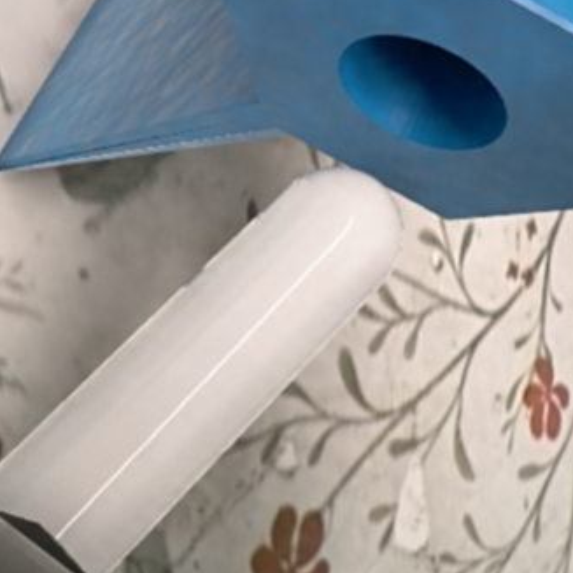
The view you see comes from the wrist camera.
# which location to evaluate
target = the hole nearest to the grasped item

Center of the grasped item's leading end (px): [382, 187]
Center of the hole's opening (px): [421, 94]
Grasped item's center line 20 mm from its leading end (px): [240, 330]
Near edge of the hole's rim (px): [442, 47]
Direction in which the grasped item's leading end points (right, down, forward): [0.70, -0.68, 0.22]
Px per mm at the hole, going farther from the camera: 5.7
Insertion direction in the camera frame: [0.41, -0.79, 0.46]
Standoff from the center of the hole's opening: 6.4 mm
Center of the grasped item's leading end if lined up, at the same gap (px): [397, 146]
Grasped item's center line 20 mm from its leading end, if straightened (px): [303, 360]
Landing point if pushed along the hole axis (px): [405, 137]

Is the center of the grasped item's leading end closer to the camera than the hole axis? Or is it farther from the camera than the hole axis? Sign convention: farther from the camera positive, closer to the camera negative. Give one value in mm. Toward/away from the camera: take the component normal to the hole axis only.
8.4

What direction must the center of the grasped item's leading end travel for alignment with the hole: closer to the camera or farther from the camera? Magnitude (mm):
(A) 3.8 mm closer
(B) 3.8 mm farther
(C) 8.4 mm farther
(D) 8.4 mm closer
D

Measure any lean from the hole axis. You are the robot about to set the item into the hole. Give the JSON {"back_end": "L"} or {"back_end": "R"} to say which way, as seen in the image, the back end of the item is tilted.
{"back_end": "L"}

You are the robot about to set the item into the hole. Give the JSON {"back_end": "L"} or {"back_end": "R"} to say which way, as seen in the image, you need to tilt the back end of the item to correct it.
{"back_end": "R"}

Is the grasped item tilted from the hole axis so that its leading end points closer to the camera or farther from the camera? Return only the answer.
Closer

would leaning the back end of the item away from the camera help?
no
